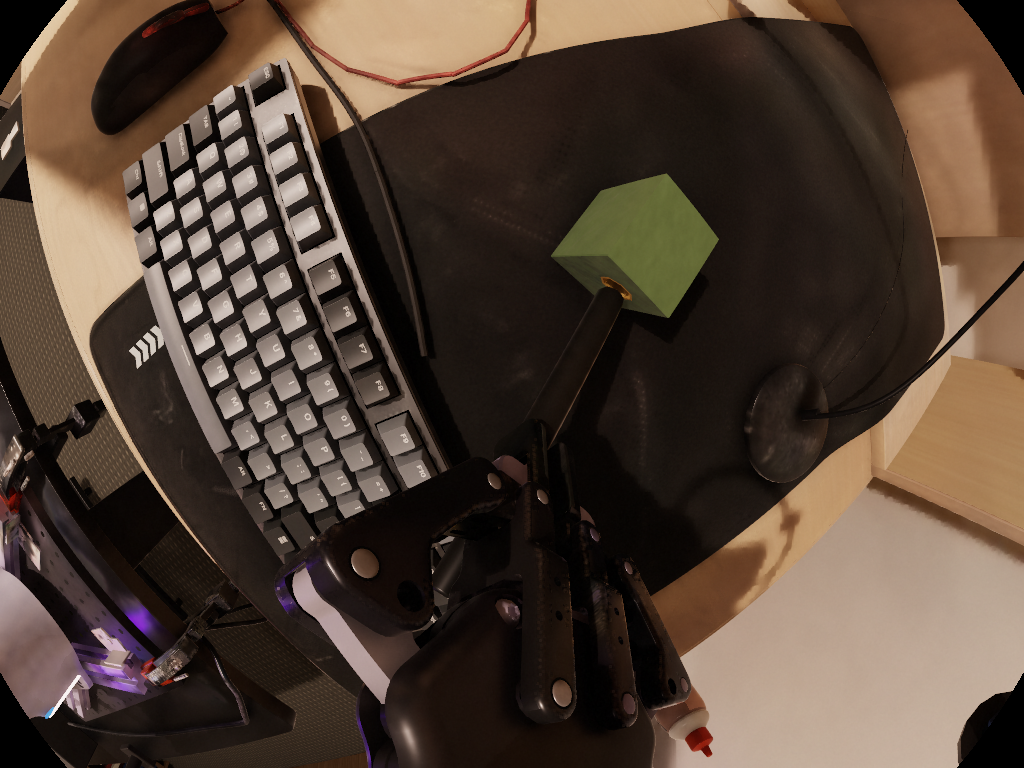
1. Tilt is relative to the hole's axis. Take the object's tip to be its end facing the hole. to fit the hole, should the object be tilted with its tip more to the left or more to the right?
right

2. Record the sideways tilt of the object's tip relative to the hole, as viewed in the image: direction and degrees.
Left, 6°

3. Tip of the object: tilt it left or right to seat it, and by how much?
Right by 6°

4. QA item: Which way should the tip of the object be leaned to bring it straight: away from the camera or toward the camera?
The tip should be leaned 26° toward the camera.

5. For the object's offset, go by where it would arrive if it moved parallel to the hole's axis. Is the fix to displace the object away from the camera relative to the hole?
No

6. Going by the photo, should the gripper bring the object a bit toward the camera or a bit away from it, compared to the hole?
A bit toward the camera, 3.1 mm.

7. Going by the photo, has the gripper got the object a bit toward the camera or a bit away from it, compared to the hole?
A bit away from the camera, 3.1 mm.
